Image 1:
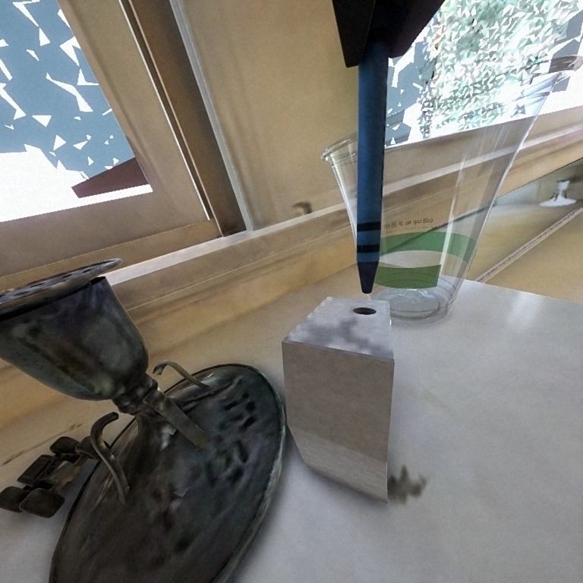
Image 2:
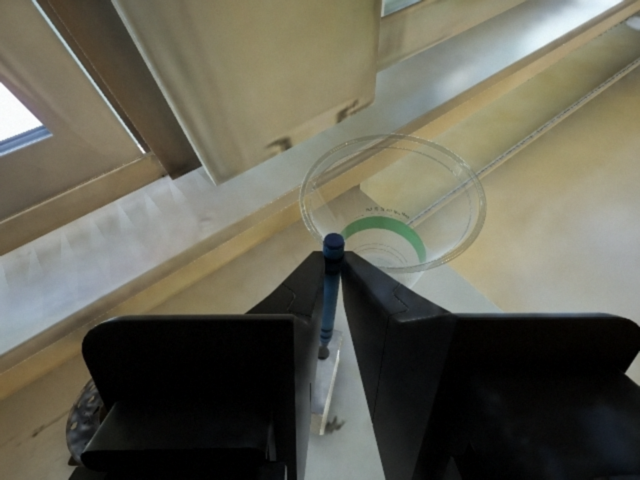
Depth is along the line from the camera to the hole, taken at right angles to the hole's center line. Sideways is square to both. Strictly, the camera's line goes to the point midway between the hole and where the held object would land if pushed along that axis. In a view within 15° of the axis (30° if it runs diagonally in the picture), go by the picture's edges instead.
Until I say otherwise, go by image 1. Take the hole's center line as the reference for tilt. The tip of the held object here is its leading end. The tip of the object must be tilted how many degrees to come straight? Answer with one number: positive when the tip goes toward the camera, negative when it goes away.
+5°

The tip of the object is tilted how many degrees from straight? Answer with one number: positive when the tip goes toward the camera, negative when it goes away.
-5°

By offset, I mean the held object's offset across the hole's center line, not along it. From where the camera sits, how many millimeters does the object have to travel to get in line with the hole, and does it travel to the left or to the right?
0.7 mm, to the left

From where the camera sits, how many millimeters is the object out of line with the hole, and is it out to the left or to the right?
0.7 mm, to the right

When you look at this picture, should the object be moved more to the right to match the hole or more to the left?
left
